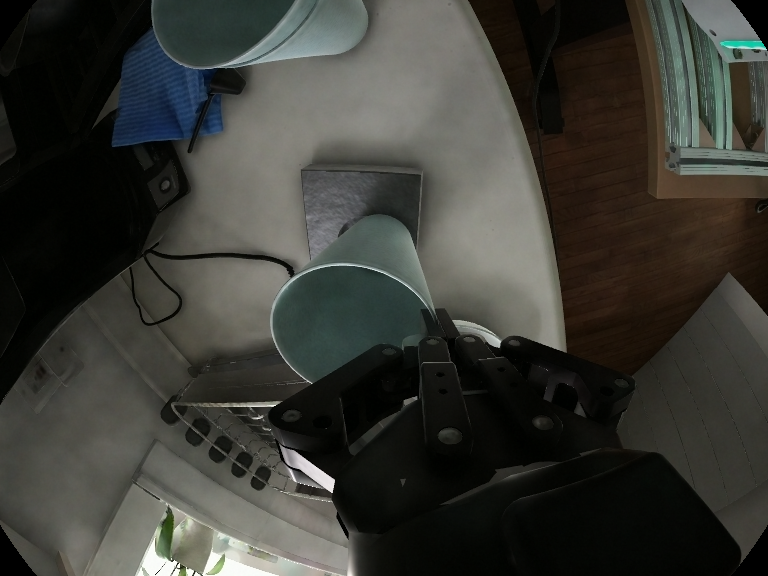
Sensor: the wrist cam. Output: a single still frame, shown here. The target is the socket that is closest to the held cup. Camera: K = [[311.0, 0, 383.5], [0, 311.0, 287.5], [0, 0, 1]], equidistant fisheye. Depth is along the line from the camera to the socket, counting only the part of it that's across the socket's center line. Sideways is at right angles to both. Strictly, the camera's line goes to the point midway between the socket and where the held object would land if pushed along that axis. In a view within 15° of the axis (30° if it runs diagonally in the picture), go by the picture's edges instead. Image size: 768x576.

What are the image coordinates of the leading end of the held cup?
[380, 244]

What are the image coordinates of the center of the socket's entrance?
[369, 246]

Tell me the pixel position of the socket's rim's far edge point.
[357, 271]

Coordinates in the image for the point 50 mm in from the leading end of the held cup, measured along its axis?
[372, 270]

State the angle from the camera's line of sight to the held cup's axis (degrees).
23°

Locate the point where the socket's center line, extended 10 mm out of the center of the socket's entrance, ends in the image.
[366, 252]

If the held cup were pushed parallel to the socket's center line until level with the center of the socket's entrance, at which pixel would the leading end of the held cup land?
[381, 242]

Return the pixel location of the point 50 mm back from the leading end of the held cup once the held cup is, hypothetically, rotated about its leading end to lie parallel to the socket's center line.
[366, 276]

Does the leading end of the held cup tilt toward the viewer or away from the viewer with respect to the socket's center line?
Away

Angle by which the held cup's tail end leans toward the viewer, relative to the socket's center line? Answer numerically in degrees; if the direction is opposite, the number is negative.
7

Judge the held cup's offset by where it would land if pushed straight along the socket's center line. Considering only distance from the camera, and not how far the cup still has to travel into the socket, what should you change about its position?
Move it farther from the camera

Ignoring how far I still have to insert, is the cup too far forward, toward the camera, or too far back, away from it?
It's too far forward.

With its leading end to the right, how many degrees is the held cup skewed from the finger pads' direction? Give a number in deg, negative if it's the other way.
8

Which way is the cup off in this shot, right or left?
It's off to the right.

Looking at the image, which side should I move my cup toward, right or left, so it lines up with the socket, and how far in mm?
Left, 7.8 mm

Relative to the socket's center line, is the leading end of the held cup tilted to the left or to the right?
Left

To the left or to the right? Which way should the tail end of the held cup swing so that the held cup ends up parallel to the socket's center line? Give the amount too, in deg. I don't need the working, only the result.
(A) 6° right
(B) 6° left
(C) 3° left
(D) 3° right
C
